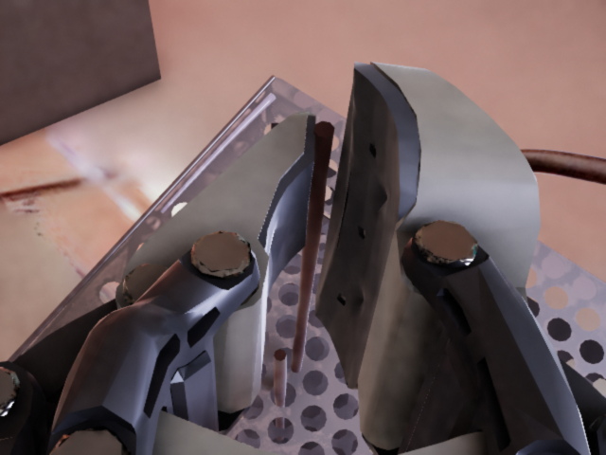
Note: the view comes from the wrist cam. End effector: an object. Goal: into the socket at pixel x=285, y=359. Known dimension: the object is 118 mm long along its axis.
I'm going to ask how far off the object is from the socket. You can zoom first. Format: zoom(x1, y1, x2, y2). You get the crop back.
zoom(240, 330, 340, 430)
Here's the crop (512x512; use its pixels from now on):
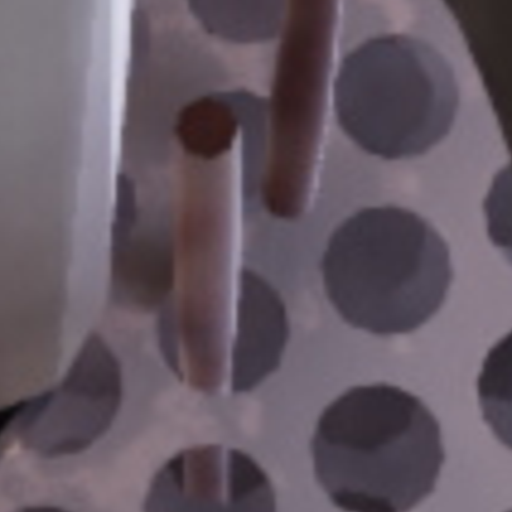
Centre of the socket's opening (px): (236, 153)
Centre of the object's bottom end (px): (288, 194)
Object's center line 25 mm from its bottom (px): (307, 37)
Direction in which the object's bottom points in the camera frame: [-0.05, 0.51, 0.86]
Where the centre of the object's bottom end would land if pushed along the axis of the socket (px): (287, 206)
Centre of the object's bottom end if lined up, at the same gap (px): (236, 140)
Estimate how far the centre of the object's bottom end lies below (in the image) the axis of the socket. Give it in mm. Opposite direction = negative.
3.3
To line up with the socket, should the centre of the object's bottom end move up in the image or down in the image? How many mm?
Up, 3.3 mm
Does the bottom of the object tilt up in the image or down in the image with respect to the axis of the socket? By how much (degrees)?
Down, 7 degrees
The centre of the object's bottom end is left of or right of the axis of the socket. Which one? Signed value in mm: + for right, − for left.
3.2
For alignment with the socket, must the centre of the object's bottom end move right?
No
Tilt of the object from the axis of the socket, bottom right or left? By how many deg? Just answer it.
Left, 1 degree
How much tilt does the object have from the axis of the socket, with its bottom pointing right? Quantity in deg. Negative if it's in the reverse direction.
-1
